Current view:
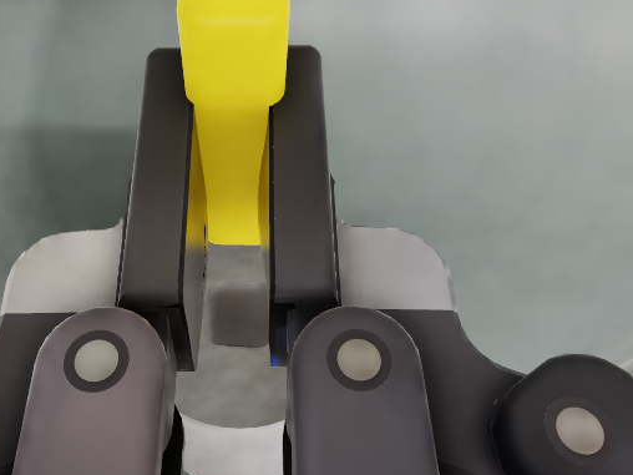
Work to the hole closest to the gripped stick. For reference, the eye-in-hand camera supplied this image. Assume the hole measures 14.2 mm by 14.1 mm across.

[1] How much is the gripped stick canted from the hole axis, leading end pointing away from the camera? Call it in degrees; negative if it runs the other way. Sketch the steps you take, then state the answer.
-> Leading end at [238, 218]
30 mm back along its center line: [236, 106]
If it were straight, that would be at [236, 94]
The difference has a component of 11.3 px toward the camera
At about 5.49 px/mm, that's 11.3 / 5.49 = 2.1 mm
Its rear end leans asin(2.1 / 30) = 4° that way, so its leading end points away from the camera
Final answer: 4

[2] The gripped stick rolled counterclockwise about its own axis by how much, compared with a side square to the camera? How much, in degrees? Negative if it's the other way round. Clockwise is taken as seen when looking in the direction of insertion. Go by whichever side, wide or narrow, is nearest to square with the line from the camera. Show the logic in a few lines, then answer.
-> Across its leading end, its midline runs from [205, 218] to [272, 219]
Square to the camera, that would run from [205, 219] to [272, 218]
So it's rolled about 2° clockwise
Final answer: -2

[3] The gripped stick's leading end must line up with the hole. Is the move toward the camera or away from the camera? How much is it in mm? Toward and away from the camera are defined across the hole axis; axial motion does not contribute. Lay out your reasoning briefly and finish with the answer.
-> Leading end at [238, 218], hole at [240, 313]
Gap along the axis ≈ 30.0 mm
Pushed straight in, it lands at [240, 301]
Its miss has a component of 11.4 px away from the camera
Scale that way ≈ 4.55 px/mm
Offset = 11.4 / 4.55 = 2.5 mm
Final answer: Toward, 2.5 mm

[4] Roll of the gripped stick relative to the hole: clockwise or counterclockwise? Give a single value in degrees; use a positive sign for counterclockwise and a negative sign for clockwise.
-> 3
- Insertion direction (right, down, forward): [0.00, 0.61, 0.79]
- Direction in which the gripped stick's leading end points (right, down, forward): [0.00, 0.56, 0.83]
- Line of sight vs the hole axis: 26°
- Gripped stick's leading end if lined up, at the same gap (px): [239, 231]
